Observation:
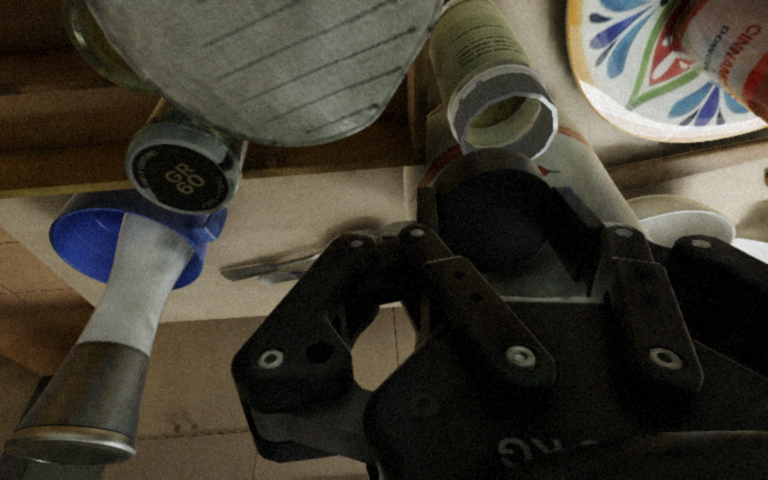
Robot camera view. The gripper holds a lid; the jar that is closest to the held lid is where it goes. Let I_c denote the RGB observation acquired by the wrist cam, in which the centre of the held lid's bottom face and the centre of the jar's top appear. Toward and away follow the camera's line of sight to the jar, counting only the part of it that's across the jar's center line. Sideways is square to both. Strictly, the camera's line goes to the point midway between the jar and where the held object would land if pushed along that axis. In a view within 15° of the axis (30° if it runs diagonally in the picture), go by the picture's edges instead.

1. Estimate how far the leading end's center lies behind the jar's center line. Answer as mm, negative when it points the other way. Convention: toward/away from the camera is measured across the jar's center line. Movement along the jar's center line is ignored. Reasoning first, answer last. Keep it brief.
Leading end at [484, 201], jar at [509, 136]
Gap along the axis ≈ 27.1 mm
Pushed straight on, it lands at [472, 162]
Its miss has a component of 9.1 px away from the viewer
Scale that way ≈ 1.64 px/mm
Offset = 9.1 / 1.64 = 5.5 mm
=> 5.5
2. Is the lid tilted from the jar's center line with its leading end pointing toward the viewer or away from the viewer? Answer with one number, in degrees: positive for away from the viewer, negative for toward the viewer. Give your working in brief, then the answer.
If it were straight, the lid would be seen about 47° from end-on
It's seen about 32° from end-on
Its rear end leans 47 - 32 = 15° toward the viewer, so its leading end points away from the viewer
=> 15
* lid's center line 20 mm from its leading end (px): [494, 227]
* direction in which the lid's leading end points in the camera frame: [0.01, -0.57, 0.82]
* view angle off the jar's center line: 40°
